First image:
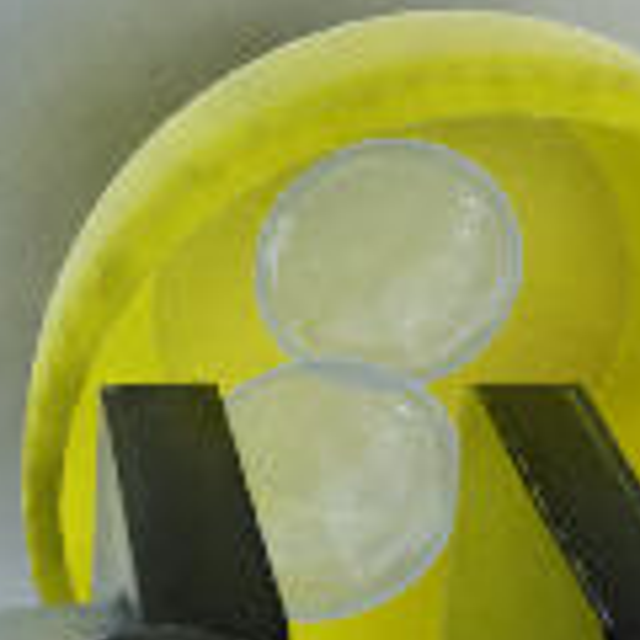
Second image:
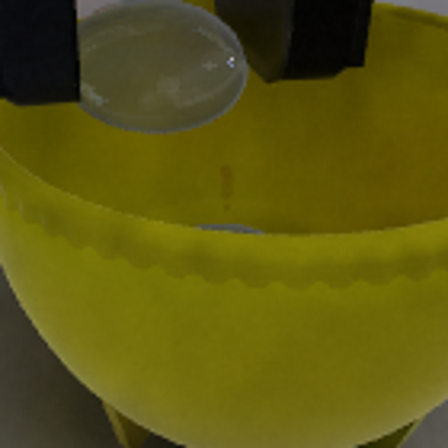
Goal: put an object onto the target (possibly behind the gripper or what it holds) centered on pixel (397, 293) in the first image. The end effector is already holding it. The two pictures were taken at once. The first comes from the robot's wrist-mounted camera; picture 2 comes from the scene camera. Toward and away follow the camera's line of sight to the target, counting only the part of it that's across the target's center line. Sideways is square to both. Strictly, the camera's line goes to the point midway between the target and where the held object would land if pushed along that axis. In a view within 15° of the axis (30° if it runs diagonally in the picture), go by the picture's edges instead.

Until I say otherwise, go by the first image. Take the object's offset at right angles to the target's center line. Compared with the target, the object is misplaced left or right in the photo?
Left
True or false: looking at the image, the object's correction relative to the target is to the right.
True
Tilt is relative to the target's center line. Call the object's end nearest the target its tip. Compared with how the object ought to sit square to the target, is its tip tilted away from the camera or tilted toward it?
Toward it
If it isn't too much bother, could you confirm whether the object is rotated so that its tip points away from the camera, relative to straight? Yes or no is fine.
No
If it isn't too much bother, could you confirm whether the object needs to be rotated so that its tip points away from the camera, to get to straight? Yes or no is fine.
Yes
